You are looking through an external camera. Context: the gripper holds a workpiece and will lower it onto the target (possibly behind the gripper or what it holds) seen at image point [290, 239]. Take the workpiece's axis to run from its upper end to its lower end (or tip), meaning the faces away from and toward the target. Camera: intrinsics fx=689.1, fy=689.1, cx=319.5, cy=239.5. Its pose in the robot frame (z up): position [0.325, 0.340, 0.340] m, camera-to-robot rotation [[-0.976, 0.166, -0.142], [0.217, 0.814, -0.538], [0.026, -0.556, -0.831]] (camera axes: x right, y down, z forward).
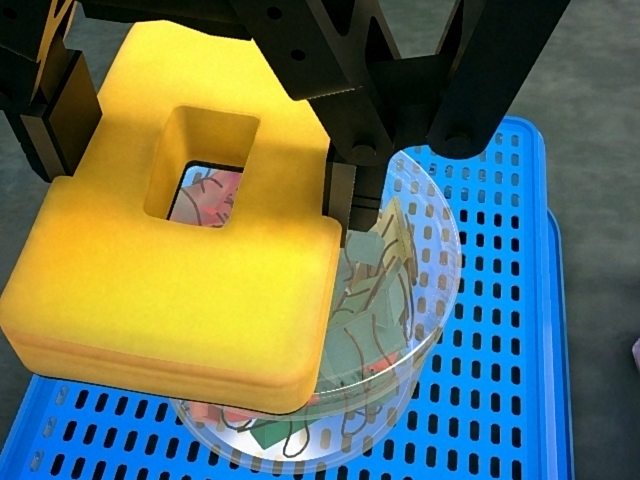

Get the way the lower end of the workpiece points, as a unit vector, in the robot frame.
[0.03, 0.02, -1.00]
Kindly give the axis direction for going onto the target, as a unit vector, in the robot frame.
[0.00, 0.00, -1.00]
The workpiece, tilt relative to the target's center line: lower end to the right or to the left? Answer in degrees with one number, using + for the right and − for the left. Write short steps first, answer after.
Lower end at (216, 217)
20 mm back along its center line: (210, 170)
If it were straight, that would be at (208, 172)
The difference has a component of 2.1 px to the right
At about 3.87 px/mm, that's 2.1 / 3.87 = 0.5 mm
Its upper end leans asin(0.5 / 20) = 1° that way, so its lower end points to the left
=> -1
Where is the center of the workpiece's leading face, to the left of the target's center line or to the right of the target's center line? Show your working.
Lower end at (216, 217), target at (290, 239)
Gap along the axis ≈ 4.2 mm
Pushed straight on, it lands at (217, 225)
Its miss has a component of 71.2 px to the left
Scale that way ≈ 3.48 px/mm
Offset = 71.2 / 3.48 = 20.5 mm
=> Left
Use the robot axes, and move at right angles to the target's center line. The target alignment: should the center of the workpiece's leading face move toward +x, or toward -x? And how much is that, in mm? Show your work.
Move to the right ≈ 20.4 mm, along [-1.00, 0.09, 0.00]
Move away from the viewer ≈ -7.1 mm, along [-0.09, -1.00, 0.00]
x: 20.4 × -1.0 + -7.1 × -0.09 = -19.8 mm
=> 19.8 mm -x
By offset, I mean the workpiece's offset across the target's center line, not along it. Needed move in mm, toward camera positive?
7.1 mm
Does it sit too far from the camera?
Yes.
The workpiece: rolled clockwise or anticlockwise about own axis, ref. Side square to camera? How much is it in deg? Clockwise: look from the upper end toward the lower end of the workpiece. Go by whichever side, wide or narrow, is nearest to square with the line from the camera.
19 degrees clockwise
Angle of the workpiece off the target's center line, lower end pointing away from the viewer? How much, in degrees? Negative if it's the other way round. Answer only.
-1
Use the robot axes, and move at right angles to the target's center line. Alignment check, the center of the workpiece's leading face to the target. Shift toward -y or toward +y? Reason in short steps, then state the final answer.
Move to the right ≈ 20.4 mm, along [-1.00, 0.09, 0.00]
Move away from the viewer ≈ -7.1 mm, along [-0.09, -1.00, 0.00]
y: 20.4 × 0.09 + -7.1 × -1.0 = 8.9 mm
=> +y
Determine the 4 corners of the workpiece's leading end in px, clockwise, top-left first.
(150, 70), (364, 102), (308, 424), (14, 373)
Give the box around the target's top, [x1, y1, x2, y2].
[115, 114, 462, 402]
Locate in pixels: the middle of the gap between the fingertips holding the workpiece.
(212, 195)
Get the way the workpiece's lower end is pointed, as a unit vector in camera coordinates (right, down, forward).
[-0.05, 0.58, 0.82]
